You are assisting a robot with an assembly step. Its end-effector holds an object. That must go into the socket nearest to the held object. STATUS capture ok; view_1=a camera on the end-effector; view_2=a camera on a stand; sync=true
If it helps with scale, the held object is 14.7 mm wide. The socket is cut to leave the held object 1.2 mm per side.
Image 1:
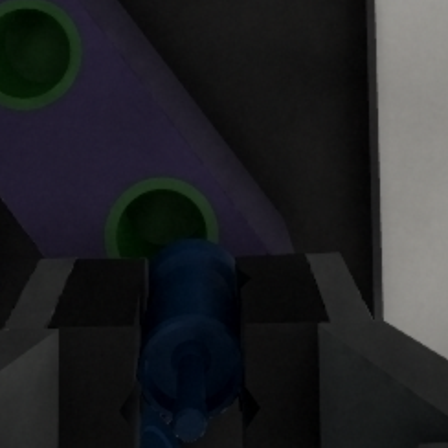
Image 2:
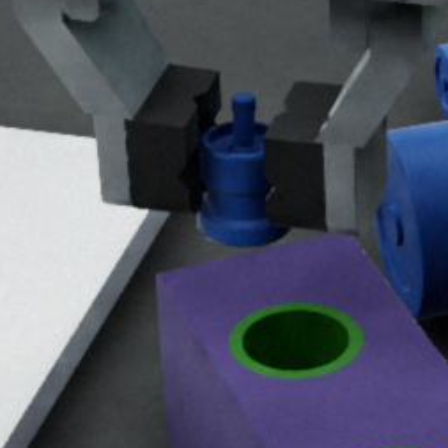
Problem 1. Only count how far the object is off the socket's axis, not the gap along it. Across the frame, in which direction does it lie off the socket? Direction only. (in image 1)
right

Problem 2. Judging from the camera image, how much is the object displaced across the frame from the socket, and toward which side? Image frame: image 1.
6 mm toward the right

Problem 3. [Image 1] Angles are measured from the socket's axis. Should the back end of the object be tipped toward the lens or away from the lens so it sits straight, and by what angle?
Toward the lens, 6°

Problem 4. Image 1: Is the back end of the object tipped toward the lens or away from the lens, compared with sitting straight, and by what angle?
Away from the lens, 6°

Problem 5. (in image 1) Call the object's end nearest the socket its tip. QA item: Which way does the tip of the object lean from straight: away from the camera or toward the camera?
The tip leans 6° toward the camera.

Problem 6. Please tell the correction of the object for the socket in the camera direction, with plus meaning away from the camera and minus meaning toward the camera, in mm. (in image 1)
+5 mm

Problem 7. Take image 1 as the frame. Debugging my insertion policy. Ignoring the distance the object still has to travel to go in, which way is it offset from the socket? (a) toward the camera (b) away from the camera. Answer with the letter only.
a

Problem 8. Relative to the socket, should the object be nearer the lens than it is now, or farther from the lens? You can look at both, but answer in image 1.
Farther
